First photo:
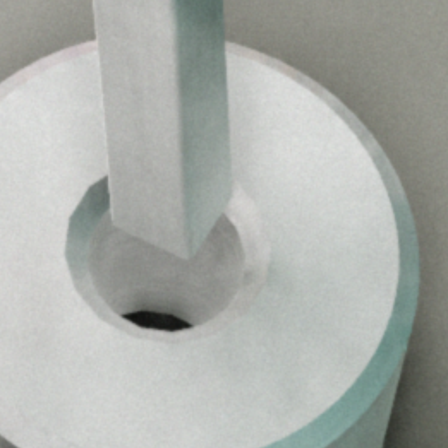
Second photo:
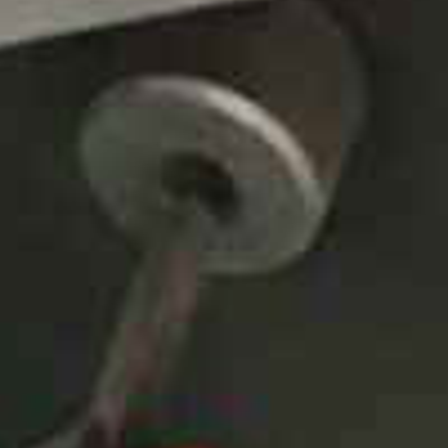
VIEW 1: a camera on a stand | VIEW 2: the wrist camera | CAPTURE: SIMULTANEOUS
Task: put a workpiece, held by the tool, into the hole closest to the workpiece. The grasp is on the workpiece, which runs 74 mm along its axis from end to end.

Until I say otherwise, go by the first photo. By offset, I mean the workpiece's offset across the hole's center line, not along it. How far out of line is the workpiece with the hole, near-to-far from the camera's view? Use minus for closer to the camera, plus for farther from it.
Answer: +1.6 mm
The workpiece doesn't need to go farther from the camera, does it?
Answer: No, it doesn't.
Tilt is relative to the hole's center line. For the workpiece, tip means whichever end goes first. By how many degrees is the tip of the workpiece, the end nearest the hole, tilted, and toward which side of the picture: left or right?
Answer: 6° to the right
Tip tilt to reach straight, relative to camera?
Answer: 5° away from the camera.
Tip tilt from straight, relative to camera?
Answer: 5° toward the camera.
